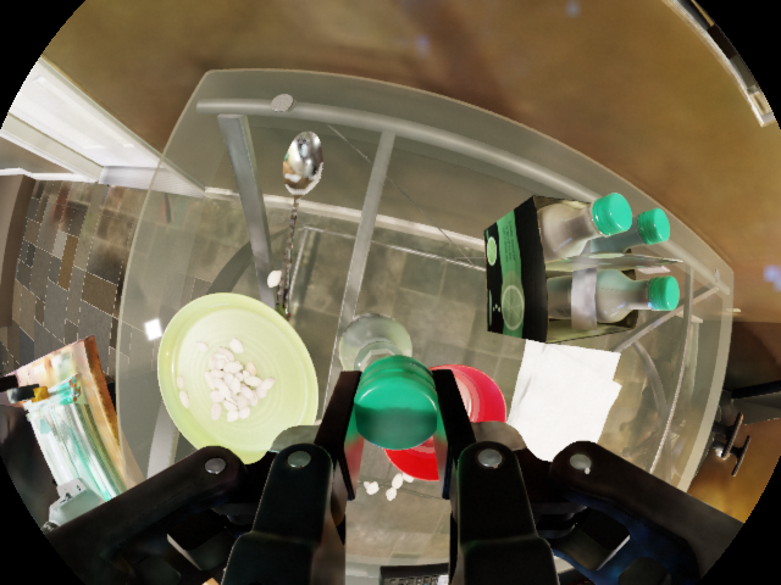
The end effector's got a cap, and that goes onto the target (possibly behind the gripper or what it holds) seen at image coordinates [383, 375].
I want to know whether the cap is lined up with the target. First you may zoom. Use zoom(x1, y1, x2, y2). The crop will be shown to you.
zoom(310, 300, 470, 460)
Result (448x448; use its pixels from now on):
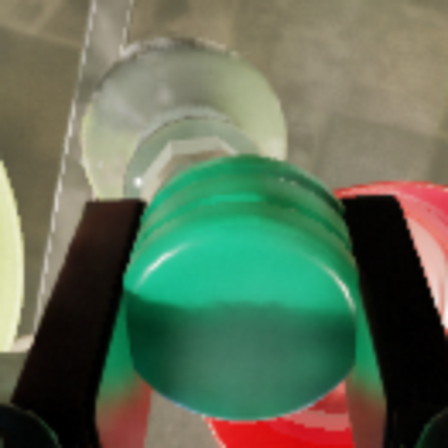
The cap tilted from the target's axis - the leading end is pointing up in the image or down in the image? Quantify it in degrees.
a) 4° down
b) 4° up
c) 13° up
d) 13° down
c
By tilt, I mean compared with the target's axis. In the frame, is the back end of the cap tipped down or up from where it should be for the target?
down
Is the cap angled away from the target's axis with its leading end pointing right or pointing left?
right
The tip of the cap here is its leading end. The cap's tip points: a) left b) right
b
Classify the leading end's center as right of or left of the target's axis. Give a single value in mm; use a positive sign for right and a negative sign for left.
2.2
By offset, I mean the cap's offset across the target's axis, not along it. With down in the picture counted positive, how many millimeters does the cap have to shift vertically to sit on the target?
3.1 mm
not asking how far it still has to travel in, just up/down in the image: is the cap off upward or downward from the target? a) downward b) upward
b
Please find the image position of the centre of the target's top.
(205, 211)
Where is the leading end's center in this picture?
(245, 253)
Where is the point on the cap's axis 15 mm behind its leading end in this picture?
(242, 326)
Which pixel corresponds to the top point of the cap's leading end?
(245, 152)
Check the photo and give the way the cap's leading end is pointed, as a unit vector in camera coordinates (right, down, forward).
[0.04, -0.18, 0.98]
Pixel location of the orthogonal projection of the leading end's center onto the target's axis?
(226, 278)
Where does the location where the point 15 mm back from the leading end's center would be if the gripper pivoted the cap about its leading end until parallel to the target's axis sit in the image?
(264, 296)
